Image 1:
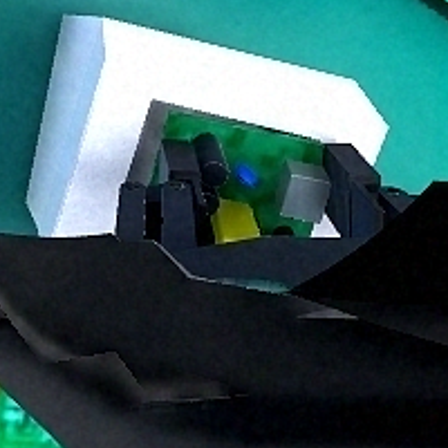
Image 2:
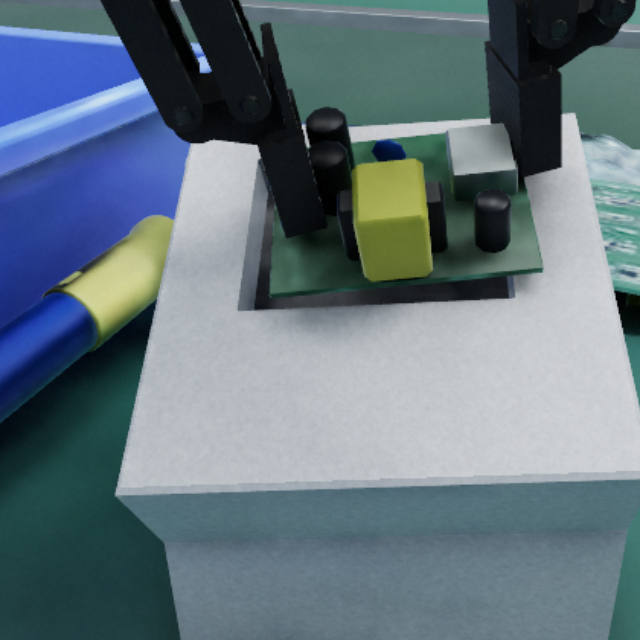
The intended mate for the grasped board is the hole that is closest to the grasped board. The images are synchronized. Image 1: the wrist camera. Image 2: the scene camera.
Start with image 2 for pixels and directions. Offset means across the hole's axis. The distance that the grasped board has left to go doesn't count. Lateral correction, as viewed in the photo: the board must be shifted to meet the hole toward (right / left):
Left

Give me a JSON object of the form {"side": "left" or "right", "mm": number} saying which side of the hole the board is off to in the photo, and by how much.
{"side": "right", "mm": 5.0}

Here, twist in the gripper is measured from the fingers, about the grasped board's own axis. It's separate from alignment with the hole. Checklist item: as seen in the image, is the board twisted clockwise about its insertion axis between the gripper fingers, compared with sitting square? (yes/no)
Yes

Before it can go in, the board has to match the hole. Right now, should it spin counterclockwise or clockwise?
clockwise

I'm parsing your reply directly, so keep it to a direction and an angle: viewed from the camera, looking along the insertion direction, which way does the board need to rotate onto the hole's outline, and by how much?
clockwise 3°

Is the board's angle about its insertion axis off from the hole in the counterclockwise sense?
Yes.
